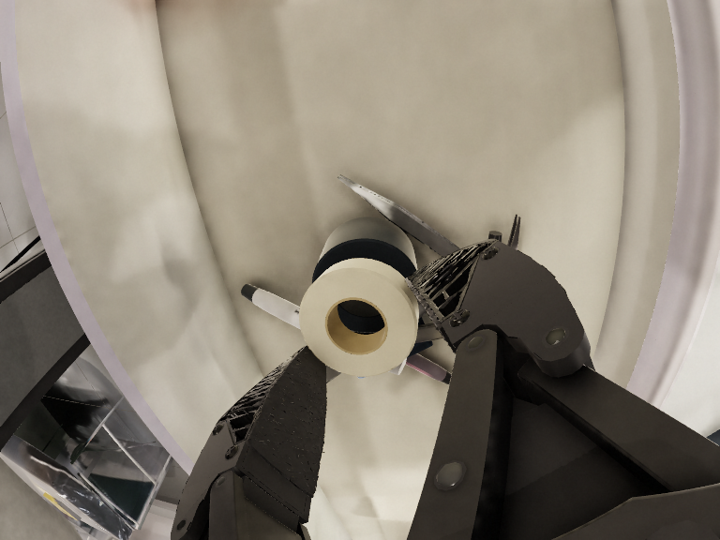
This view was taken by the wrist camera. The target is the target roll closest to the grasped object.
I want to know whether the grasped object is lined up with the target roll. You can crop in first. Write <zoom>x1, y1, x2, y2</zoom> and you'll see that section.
<zoom>260, 180, 490, 410</zoom>
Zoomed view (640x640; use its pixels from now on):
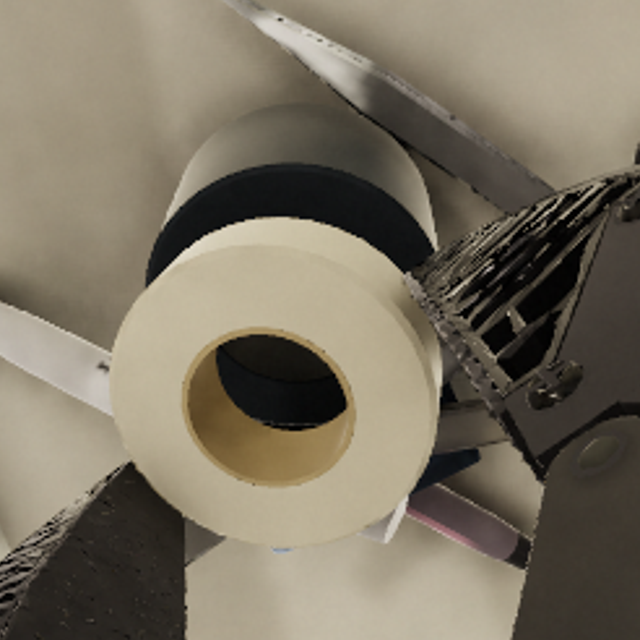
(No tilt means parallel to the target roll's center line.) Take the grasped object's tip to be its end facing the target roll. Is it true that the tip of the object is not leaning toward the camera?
Yes
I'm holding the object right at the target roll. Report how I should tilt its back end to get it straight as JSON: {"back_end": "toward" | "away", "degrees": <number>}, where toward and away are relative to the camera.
{"back_end": "away", "degrees": 9}
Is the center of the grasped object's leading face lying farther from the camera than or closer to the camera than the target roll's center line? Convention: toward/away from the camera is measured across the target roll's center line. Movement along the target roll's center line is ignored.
closer
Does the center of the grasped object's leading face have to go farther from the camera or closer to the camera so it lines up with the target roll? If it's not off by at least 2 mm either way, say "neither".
farther
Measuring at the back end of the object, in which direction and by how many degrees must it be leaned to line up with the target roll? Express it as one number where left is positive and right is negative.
-8°
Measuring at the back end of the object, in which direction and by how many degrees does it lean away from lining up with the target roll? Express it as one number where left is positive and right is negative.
+8°
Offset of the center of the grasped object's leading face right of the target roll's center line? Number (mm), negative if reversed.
+0.2
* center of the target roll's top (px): (293, 307)
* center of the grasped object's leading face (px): (287, 364)
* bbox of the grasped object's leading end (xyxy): [142, 215, 441, 496]
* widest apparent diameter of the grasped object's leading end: 304 px
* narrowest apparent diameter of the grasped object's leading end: 274 px
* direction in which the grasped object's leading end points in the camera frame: [0.19, -0.28, 0.94]
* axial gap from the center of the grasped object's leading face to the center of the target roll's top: 23.5 mm
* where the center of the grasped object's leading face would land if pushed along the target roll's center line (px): (296, 291)
